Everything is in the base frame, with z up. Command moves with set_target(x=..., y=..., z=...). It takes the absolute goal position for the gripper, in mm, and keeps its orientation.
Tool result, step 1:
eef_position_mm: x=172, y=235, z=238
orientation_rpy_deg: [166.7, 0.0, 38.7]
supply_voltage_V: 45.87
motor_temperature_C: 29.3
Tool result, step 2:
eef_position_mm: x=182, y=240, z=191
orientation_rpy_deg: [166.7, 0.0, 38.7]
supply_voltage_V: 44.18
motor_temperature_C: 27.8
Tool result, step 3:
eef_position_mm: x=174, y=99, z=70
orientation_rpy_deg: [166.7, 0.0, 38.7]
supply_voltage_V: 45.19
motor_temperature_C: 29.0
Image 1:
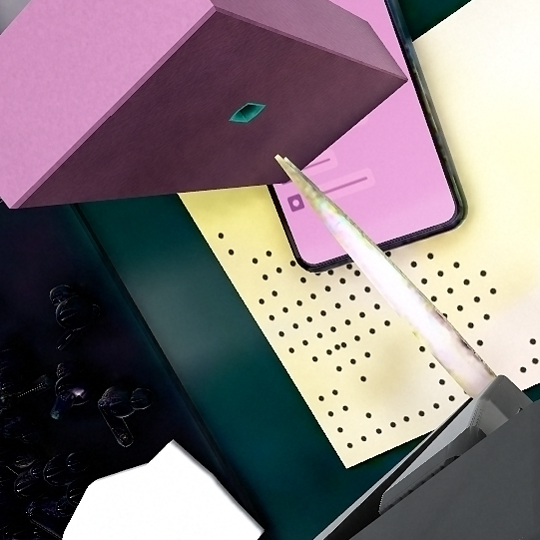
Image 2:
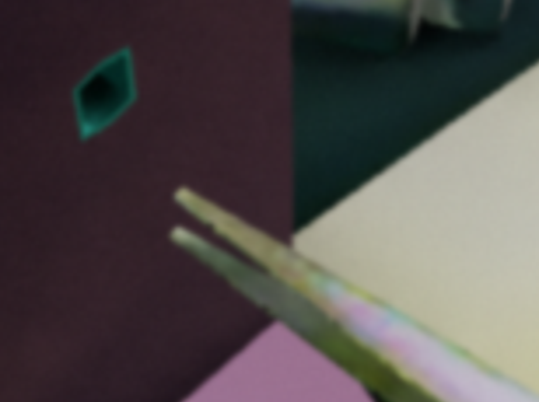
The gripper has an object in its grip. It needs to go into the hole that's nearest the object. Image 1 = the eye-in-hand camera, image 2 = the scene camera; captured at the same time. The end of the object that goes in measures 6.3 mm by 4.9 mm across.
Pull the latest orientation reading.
[166.7, 0.0, 38.7]
